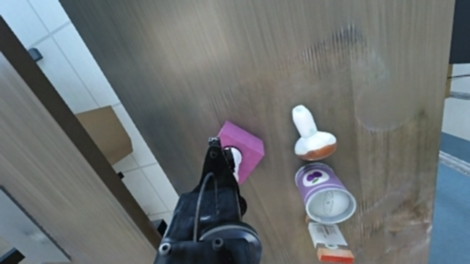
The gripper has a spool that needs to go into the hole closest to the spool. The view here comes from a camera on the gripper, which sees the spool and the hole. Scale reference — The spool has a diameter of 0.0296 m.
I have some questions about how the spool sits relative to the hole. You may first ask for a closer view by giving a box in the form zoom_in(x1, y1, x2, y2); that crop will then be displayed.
zoom_in(170, 110, 270, 210)
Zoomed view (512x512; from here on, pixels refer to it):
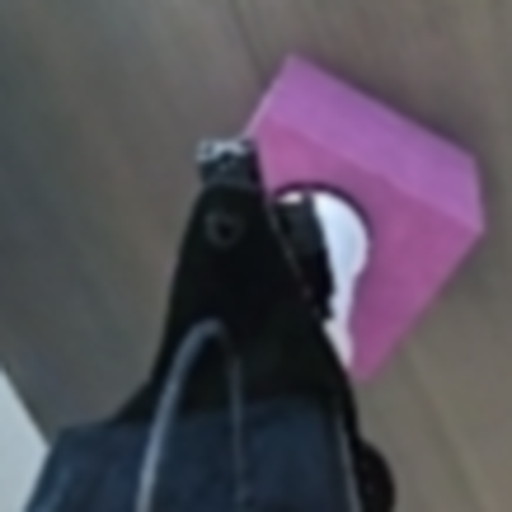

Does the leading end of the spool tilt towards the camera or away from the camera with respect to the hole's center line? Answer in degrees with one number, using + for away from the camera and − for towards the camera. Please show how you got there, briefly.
Leading end at (312,241)
10 mm back along its center line: (307,259)
If it were straight, that would be at (307,262)
The difference has a component of 2.1 px towards the camera
At about 3.26 px/mm, that's 2.1 / 3.26 = 0.6 mm
Its tail end leans asin(0.6 / 10) = 3° that way, so its leading end points away from the camera
=> 3

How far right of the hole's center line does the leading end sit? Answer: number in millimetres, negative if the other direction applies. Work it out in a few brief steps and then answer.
Leading end at (312,241), hole at (310,235)
Gap along the axis ≈ 2.8 mm
Pushed straight in, it lands at (314,236)
Its miss has a component of 3.3 px right
Scale that way ≈ 3.65 px/mm
Offset = 3.3 / 3.65 = 0.9 mm
=> 0.9

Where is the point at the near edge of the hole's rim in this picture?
(324,183)

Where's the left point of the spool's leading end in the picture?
(259,227)

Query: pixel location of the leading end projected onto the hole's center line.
(309,240)
